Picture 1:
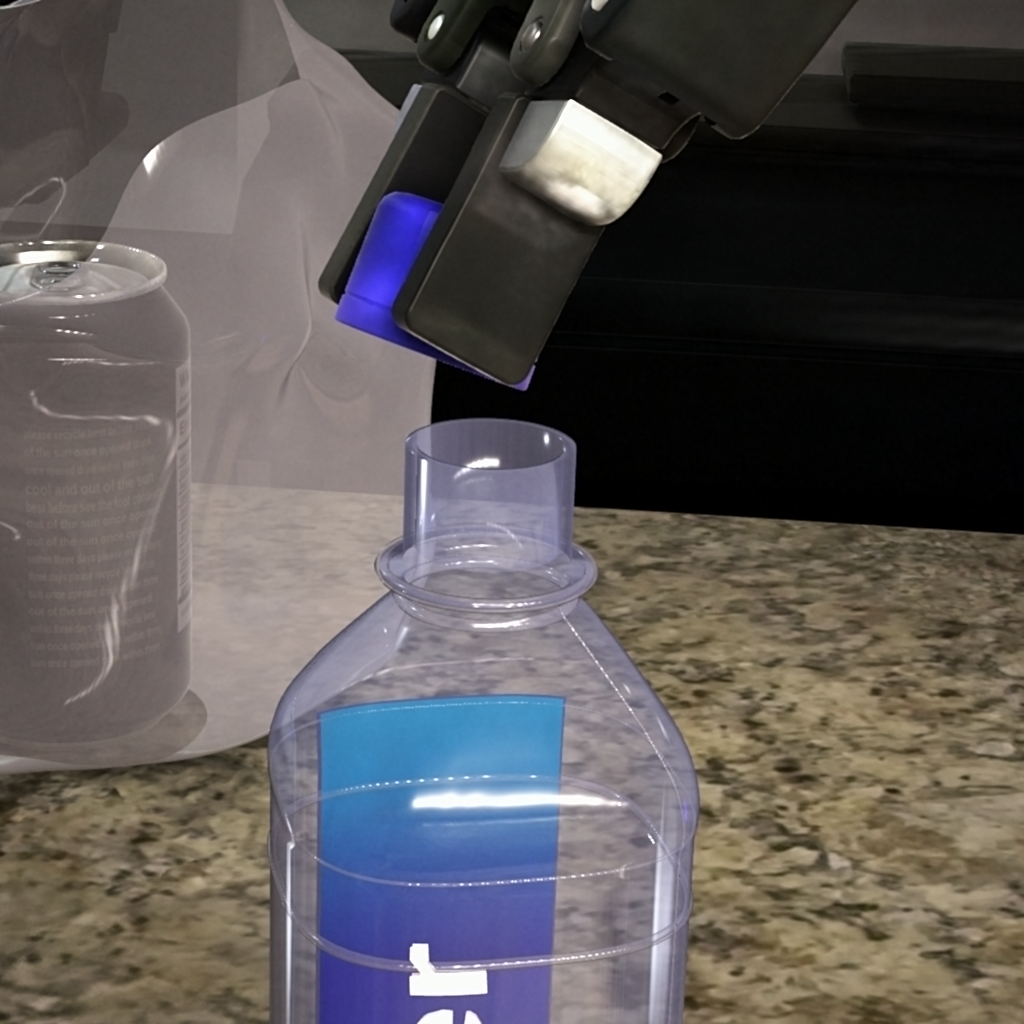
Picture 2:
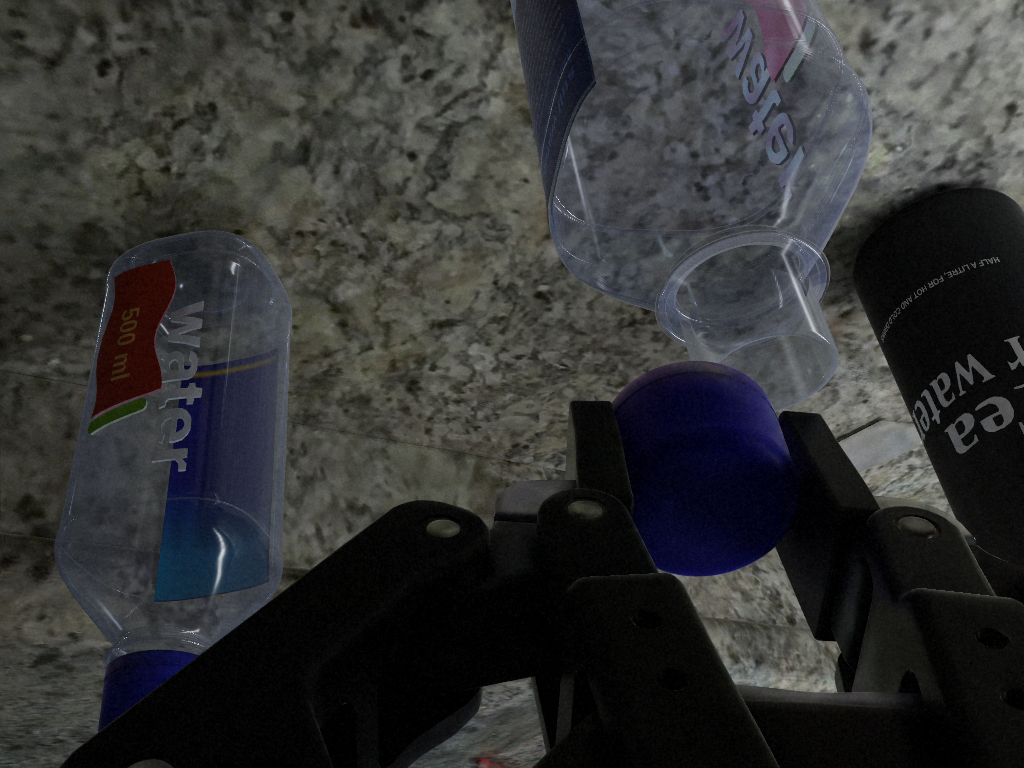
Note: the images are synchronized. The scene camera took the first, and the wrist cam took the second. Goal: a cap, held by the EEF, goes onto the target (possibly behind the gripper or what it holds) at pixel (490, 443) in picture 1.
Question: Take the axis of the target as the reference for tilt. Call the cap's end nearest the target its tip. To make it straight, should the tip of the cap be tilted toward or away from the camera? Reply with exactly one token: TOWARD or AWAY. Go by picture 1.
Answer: AWAY
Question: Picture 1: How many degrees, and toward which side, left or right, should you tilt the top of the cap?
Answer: 19 degrees, left
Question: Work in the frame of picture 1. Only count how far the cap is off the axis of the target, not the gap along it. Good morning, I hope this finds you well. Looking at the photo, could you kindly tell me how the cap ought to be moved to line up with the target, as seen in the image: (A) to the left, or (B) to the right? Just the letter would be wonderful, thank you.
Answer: B
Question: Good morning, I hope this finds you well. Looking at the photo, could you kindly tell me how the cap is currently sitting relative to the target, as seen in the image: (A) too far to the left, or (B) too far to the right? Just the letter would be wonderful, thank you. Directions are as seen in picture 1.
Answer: A
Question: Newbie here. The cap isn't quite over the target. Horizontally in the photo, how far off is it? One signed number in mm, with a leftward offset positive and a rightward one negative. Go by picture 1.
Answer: +9.5 mm
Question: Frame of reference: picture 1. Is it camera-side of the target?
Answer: No.
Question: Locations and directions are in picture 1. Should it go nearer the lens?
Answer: Yes
